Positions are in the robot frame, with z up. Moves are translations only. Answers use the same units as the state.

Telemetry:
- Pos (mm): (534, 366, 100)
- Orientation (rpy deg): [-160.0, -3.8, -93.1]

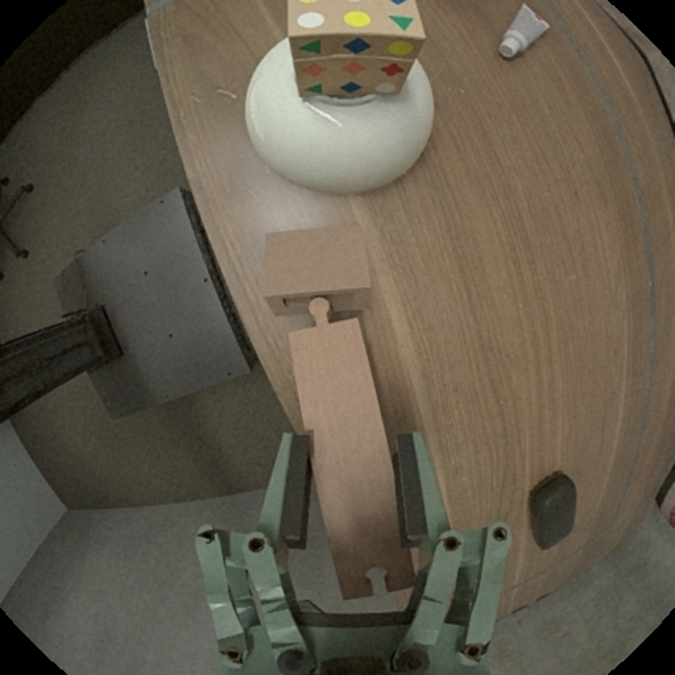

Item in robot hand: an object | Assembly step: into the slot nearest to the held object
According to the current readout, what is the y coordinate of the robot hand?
366 mm

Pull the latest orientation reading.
[-160.0, -3.8, -93.1]
